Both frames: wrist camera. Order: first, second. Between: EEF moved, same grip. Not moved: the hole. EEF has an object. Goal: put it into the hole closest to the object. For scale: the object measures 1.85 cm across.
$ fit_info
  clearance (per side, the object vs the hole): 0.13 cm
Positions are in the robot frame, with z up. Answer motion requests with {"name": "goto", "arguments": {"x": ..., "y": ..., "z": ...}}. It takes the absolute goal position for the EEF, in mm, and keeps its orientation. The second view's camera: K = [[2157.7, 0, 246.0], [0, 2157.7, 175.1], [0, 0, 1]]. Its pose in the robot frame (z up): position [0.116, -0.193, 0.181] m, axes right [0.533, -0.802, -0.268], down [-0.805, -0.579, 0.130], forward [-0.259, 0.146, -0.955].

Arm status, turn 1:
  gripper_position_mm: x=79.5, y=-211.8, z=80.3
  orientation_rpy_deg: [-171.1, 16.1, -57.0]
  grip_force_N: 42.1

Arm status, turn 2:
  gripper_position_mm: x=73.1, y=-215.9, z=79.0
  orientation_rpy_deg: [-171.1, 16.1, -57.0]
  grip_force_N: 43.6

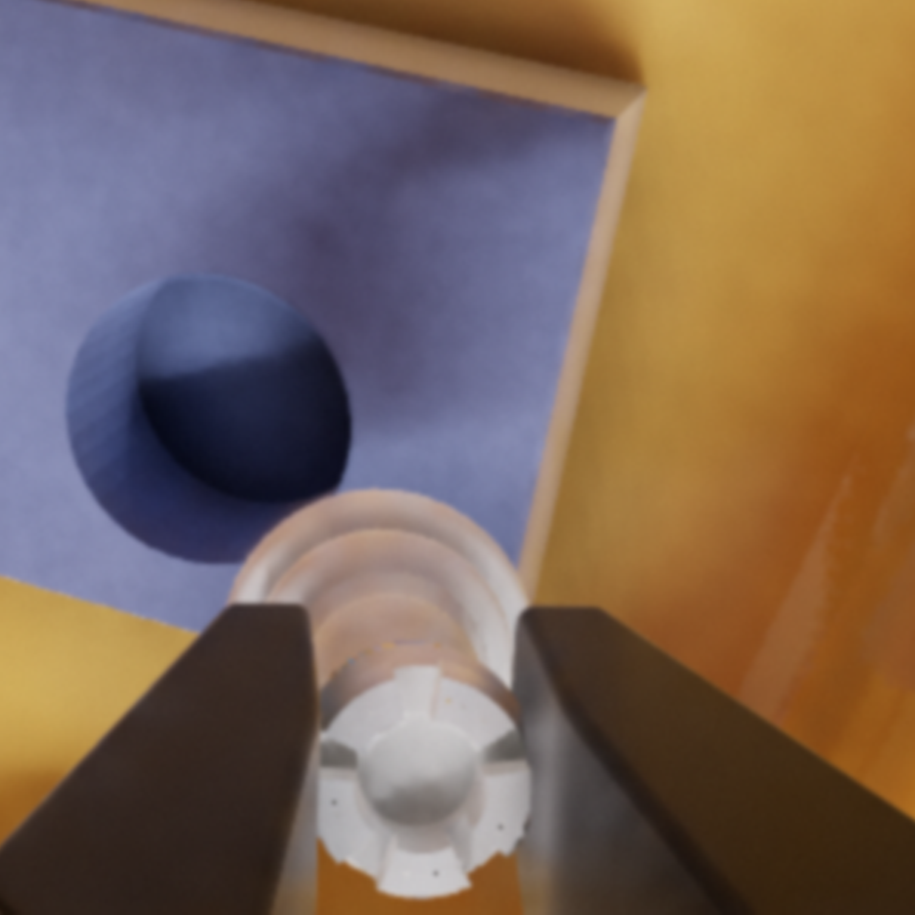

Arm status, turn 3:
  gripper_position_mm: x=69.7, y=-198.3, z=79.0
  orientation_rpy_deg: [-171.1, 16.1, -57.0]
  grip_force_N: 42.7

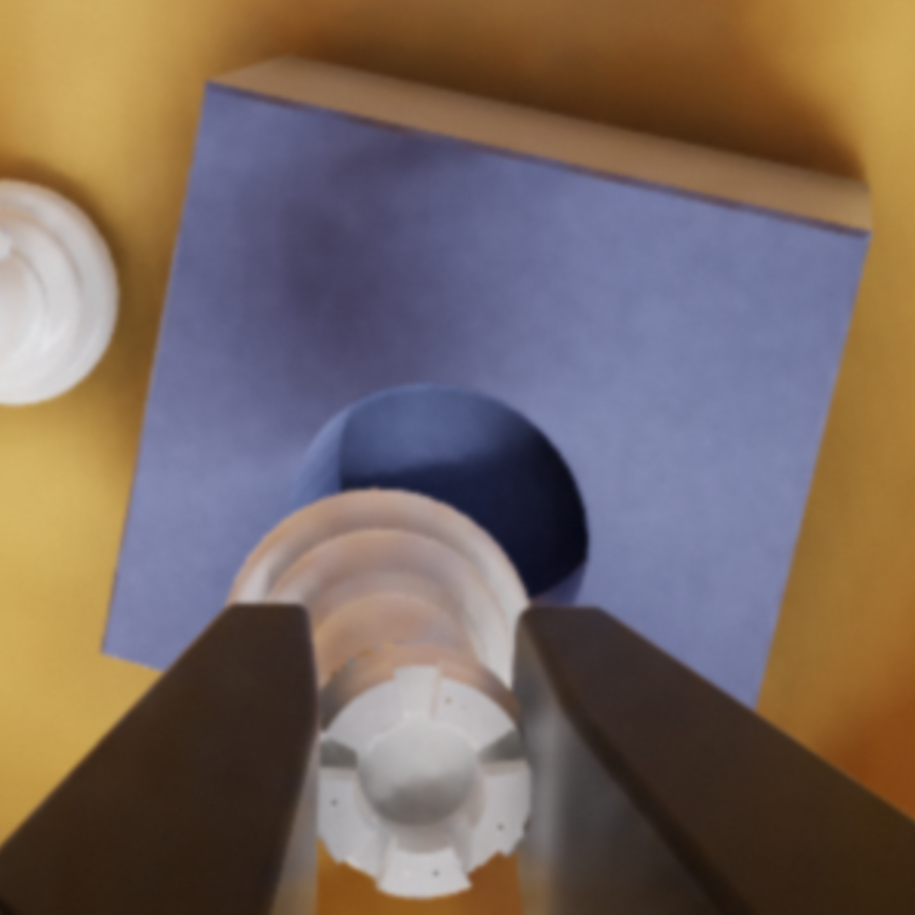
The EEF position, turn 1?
x=79.5, y=-211.8, z=80.3
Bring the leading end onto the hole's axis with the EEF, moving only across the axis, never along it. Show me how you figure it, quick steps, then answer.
Now at x=69.7, y=-198.3, z=79.0
Move by x=0.1, y=0.4, z=0.0
x: 69.7 + 0.1 = 69.8
y: -198.3 + 0.4 = -197.9
z: 79.0 + 0.0 = 79.0
Answer: {"name": "goto", "arguments": {"x": 69.8, "y": -197.9, "z": 79.0}}
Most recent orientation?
[-171.1, 16.1, -57.0]
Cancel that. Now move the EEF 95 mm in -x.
{"name": "goto", "arguments": {"x": -25.3, "y": -198.3, "z": 79.0}}
